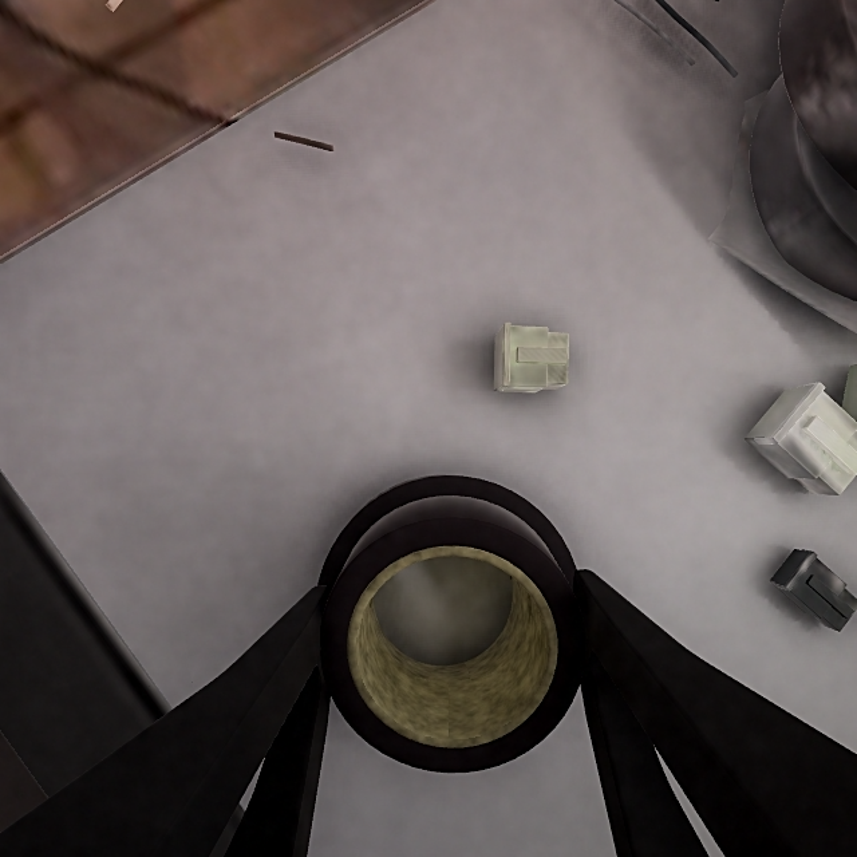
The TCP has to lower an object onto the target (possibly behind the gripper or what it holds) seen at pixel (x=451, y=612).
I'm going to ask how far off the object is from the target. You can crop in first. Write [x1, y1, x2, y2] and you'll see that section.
[240, 327, 770, 857]
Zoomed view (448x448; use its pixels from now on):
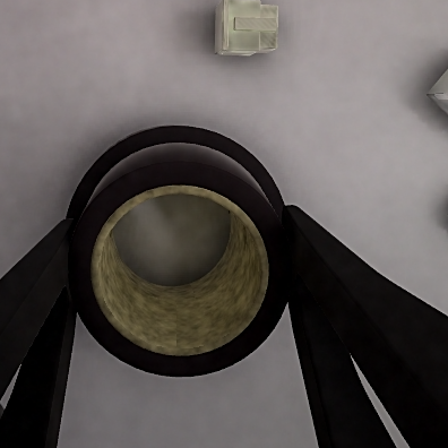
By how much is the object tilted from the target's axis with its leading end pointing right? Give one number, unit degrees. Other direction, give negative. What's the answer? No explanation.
5
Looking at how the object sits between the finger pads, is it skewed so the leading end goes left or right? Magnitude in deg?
0°
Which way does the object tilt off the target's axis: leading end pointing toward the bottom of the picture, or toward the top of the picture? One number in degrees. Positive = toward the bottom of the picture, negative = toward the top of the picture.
-10
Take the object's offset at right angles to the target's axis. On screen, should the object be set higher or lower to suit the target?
lower
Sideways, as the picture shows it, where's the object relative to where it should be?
Too far left
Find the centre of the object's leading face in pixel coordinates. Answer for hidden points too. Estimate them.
[178, 236]
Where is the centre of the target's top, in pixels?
[178, 241]
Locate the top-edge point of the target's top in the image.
[178, 125]
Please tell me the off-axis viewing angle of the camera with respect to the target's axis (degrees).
15
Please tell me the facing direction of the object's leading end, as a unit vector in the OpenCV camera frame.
[0.03, -0.10, 0.99]
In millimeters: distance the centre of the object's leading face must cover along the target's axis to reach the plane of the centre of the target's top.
Hard to tell from nearly end-on: probably 6 to 20 mm. A side view would help.
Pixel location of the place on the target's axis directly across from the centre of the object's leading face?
[181, 248]
